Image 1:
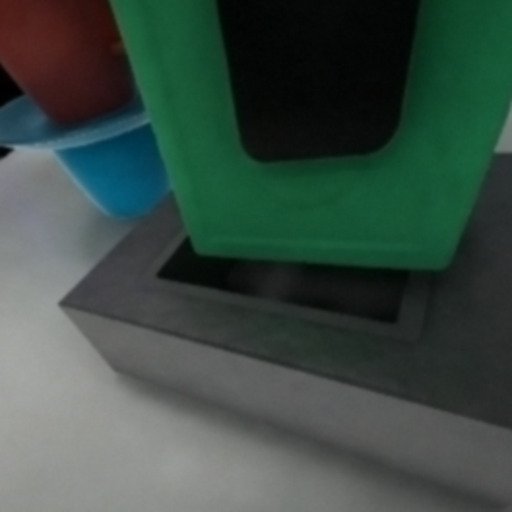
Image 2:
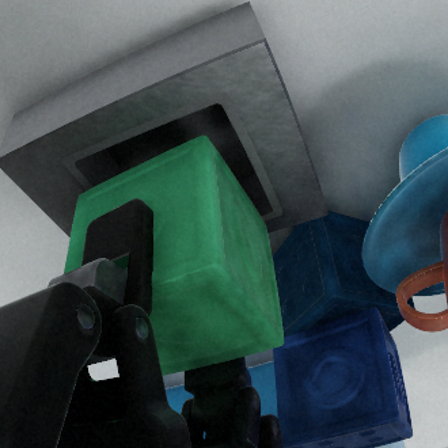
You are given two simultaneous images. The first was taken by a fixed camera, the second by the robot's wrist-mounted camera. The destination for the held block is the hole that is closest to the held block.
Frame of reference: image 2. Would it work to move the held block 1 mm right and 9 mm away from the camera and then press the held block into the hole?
No. That move goes the wrong way. Turn the held block 4° clockwise, as seen from its tail end. Move the held block 1 mm right and 9 mm toward the camera. Then slide it straight in.

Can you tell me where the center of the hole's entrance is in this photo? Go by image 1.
x=300, y=222

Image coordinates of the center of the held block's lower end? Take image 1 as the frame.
x=327, y=199

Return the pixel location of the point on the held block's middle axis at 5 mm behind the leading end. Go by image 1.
x=327, y=180

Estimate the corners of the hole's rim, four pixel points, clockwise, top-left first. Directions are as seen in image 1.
x=244, y=167, x=438, y=171, x=402, y=325, x=152, y=277

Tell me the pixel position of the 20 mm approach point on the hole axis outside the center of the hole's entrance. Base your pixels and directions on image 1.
x=297, y=137

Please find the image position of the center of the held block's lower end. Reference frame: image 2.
x=175, y=209

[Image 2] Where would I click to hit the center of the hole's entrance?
x=178, y=188

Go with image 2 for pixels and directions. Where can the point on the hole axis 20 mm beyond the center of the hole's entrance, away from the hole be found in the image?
x=178, y=229

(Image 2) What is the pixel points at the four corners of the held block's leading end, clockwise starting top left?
x=76, y=193, x=205, y=130, x=267, y=224, x=153, y=266

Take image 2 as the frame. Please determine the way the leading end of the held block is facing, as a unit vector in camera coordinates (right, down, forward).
[0.06, -0.74, 0.66]

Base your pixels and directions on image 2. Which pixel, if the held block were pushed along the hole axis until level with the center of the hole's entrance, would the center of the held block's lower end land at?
x=175, y=204

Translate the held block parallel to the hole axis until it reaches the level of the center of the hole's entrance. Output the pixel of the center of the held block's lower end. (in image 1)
x=327, y=207

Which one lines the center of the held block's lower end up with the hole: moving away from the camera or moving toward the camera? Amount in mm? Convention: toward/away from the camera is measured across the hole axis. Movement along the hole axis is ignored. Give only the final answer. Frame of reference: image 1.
6 mm toward

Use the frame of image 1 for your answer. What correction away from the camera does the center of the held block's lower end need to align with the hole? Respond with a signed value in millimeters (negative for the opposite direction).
-6
